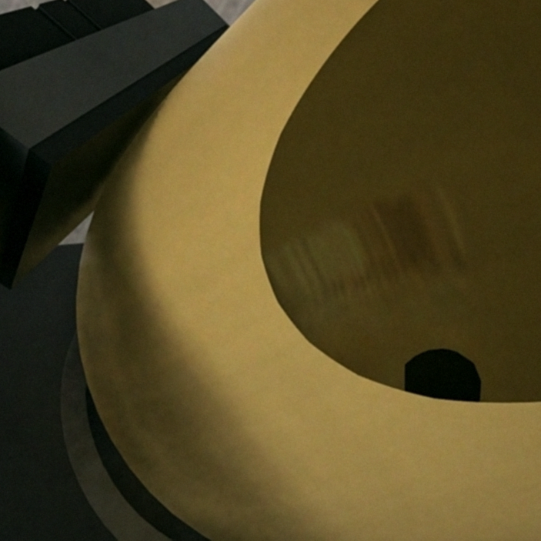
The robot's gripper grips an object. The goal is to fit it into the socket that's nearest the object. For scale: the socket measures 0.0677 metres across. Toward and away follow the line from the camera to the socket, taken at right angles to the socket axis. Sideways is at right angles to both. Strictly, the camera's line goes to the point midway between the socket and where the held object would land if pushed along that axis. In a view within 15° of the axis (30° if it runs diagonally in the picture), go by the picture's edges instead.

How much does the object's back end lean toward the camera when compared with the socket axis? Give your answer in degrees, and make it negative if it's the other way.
18
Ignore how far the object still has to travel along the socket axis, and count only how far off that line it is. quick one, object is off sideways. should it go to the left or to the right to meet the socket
to the right
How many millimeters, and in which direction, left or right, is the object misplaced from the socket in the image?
5.4 mm, left
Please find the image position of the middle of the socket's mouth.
x=240, y=374
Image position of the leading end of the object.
x=240, y=335
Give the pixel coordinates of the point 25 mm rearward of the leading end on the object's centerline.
x=292, y=303
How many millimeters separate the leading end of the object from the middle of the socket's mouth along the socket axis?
10.2 mm
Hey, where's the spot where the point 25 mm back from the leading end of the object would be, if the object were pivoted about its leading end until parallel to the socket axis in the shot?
x=293, y=262
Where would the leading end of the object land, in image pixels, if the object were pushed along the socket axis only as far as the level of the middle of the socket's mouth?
x=224, y=358
